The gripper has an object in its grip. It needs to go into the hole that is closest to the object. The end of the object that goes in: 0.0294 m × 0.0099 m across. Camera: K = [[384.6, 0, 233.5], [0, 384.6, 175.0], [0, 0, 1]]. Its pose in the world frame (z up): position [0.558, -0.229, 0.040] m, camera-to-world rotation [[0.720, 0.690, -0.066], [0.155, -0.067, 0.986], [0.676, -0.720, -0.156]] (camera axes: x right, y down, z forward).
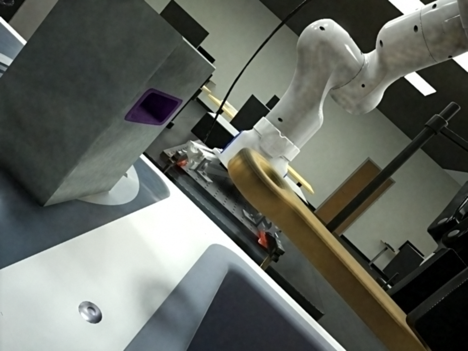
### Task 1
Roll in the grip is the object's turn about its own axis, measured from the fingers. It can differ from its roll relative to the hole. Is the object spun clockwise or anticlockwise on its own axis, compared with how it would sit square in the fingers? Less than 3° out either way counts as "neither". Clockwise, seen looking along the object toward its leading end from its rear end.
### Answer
anticlockwise

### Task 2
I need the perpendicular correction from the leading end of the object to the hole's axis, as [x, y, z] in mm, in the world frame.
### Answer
[0.0, -1.9, -8.2]

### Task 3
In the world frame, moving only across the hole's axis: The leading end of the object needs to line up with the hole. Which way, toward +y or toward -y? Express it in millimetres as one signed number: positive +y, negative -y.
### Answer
-1.9

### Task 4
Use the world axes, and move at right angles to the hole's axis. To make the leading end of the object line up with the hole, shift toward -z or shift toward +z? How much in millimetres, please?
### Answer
-z, 8.2 mm

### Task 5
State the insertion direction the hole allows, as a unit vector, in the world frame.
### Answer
[-1.00, 0.00, 0.00]

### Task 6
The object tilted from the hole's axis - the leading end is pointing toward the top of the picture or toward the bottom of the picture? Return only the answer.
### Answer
up

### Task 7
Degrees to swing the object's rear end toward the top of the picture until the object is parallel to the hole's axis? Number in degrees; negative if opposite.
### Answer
+5.1

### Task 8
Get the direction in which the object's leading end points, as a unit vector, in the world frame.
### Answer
[-1.00, 0.01, 0.09]

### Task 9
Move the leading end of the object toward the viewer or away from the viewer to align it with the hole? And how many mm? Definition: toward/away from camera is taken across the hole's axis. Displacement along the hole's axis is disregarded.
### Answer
toward, 0.7 mm

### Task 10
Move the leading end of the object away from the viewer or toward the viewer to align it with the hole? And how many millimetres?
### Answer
toward, 0.7 mm

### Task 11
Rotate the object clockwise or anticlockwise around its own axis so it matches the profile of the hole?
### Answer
clockwise

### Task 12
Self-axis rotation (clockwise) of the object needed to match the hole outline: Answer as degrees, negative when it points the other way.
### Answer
+5.8
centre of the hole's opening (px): (156, 109)
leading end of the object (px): (236, 154)
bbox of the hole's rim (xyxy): [128, 91, 179, 123]
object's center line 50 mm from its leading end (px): (327, 258)
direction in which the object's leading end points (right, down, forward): [-0.66, -0.75, 0.06]
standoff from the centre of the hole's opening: 32.7 mm
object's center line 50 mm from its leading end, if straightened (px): (336, 250)
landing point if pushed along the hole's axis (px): (172, 93)
